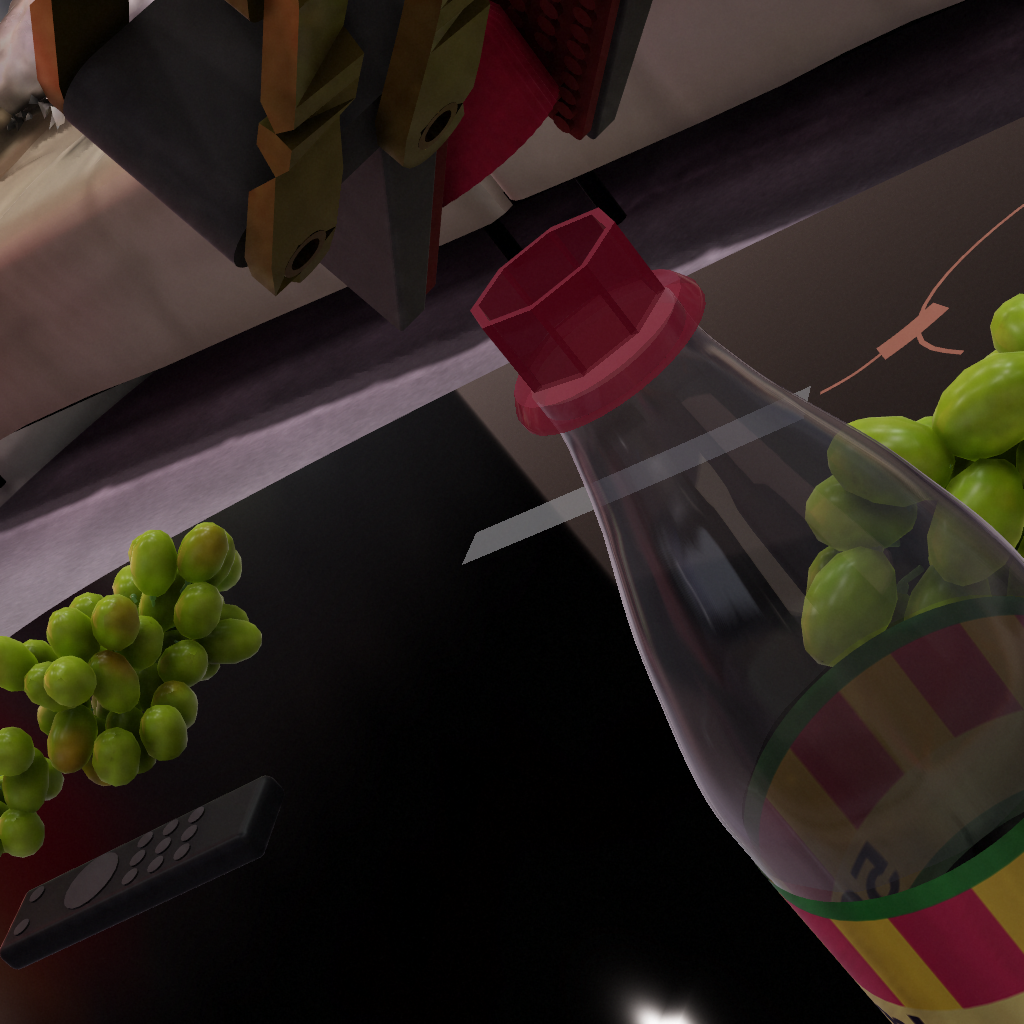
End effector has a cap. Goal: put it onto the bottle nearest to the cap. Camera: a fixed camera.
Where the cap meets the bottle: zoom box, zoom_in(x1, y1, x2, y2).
zoom_in(390, 20, 780, 410)
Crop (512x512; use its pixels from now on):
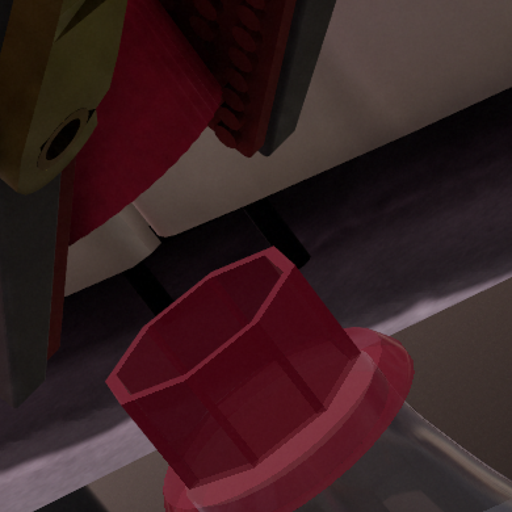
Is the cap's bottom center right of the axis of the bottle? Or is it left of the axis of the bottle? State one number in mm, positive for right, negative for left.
1.5
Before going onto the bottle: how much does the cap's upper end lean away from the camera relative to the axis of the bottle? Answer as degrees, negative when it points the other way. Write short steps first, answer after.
If it were straight, the cap would be seen about 76° from end-on
It's seen about 76° from end-on
Its upper end leans 76 - 76 = 0°
Answer: 0
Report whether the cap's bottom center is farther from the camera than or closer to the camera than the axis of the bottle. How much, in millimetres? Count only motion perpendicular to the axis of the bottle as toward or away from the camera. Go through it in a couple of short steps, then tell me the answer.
Bottom at (100, 176), bottle at (198, 324)
Gap along the axis ≈ 19.9 mm
Pushed straight on, it lands at (215, 323)
Its miss has a component of 9.9 px closer to the camera
Scale that way ≈ 2.95 px/mm
Offset = 9.9 / 2.95 = 3.4 mm
Answer: 3.4 mm closer
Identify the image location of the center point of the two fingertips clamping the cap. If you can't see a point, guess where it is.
(78, 184)
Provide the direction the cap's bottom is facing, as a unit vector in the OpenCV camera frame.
[0.59, 0.71, 0.39]
